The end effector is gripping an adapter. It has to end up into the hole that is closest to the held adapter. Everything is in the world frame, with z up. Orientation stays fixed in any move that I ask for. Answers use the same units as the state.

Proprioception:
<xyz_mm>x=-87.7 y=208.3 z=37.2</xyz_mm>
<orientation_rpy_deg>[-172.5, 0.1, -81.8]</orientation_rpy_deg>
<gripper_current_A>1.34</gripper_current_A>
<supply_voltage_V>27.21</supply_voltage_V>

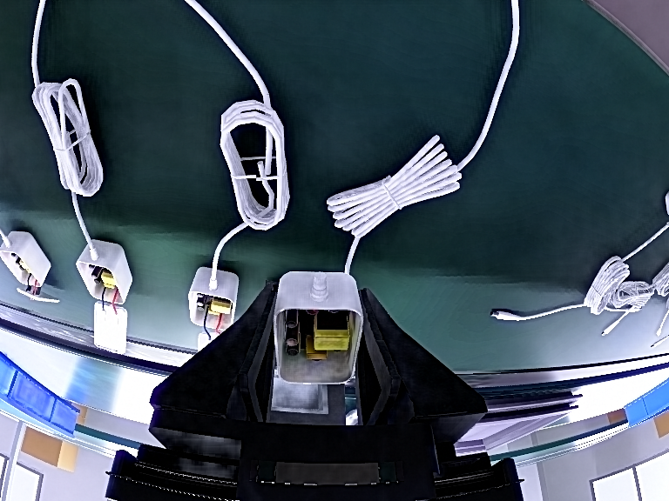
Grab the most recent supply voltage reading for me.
27.21 V
